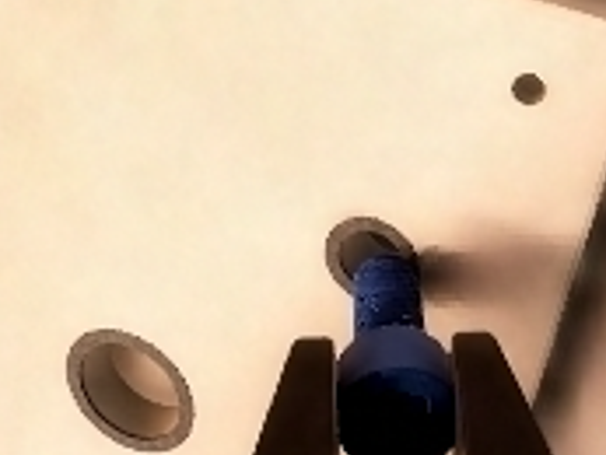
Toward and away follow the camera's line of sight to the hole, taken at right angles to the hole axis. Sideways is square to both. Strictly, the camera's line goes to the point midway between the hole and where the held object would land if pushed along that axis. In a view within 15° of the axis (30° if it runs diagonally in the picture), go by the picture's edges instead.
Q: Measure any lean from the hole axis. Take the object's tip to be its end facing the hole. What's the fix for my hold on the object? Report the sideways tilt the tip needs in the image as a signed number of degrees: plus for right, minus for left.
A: 17.1°
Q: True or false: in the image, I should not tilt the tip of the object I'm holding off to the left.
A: True
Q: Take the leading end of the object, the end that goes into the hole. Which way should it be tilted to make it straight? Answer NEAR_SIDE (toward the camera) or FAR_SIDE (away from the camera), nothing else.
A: NEAR_SIDE
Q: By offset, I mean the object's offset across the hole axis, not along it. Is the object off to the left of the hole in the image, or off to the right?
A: It's off to the right.
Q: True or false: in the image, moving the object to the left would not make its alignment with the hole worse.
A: True
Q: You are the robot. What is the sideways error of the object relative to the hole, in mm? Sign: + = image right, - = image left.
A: +3.0 mm
